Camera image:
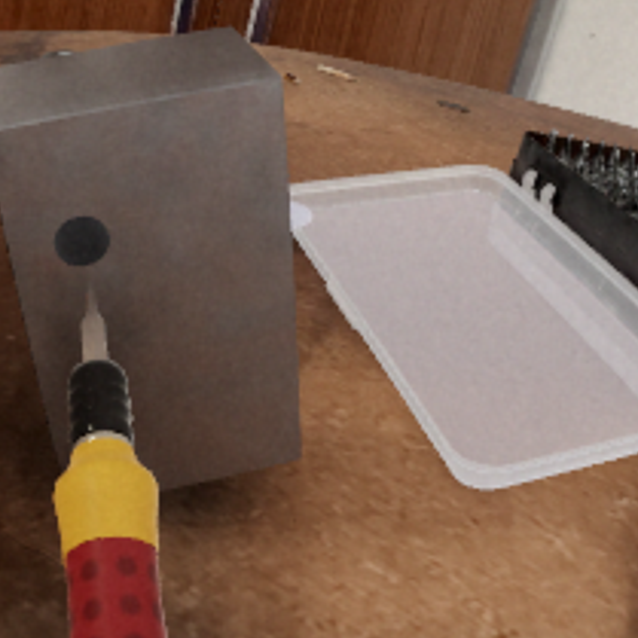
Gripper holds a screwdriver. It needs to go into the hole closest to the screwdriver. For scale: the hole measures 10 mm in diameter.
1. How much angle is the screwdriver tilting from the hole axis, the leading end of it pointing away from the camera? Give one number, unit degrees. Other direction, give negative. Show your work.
Leading end at x=90, y=288
50 mm back along its center line: x=108, y=531
If it were straight, that would be at x=137, y=470
The difference has a component of 60.6 px further from the camera
At about 5.06 px/mm, that's 60.6 / 5.06 = 12.0 mm
Its back end leans asin(12.0 / 50) = 14° that way, so its leading end points nearer to the camera
Answer: -14

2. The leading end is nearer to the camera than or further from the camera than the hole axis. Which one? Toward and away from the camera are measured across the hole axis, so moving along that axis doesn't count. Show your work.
Leading end at x=90, y=288, hole at x=81, y=241
Gap along the axis ≈ 1.5 mm
Pushed straight in, it lands at x=89, y=284
Its miss has a component of 43.0 px further from the camera
Scale that way ≈ 4.87 px/mm
Offset = 43.0 / 4.87 = 8.8 mm
Answer: Further

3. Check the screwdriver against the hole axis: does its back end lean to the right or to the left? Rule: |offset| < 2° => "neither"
Left
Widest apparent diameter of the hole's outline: 57 px
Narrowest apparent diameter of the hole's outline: 49 px
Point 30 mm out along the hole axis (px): x=105, y=333
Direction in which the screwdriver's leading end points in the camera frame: [-0.10, -0.70, 0.70]
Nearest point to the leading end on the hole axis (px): x=82, y=245
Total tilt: 16°
